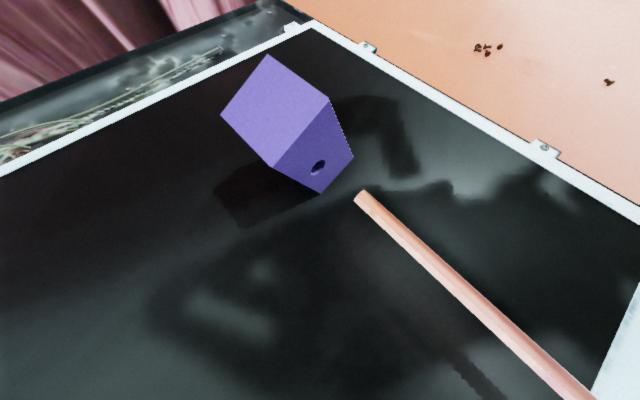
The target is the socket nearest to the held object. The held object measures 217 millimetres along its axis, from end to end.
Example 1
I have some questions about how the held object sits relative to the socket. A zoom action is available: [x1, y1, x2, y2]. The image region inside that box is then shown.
[310, 110, 450, 250]
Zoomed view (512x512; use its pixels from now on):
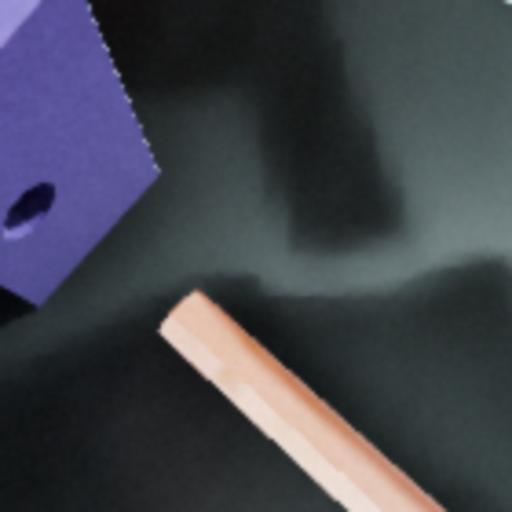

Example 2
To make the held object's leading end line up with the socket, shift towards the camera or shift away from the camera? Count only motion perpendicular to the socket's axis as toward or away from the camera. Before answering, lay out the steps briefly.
Leading end at [178, 311], socket at [29, 211]
Gap along the axis ≈ 19.3 mm
Pushed straight in, it lands at [54, 200]
Its miss has a component of 11.1 px away from the camera
Scale that way ≈ 3.8 px/mm
Offset = 11.1 / 3.8 = 2.9 mm
So: Towards

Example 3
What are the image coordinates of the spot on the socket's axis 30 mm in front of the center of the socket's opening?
[236, 401]

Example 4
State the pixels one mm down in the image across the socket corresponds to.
9.1

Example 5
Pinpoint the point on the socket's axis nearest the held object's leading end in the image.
[155, 327]
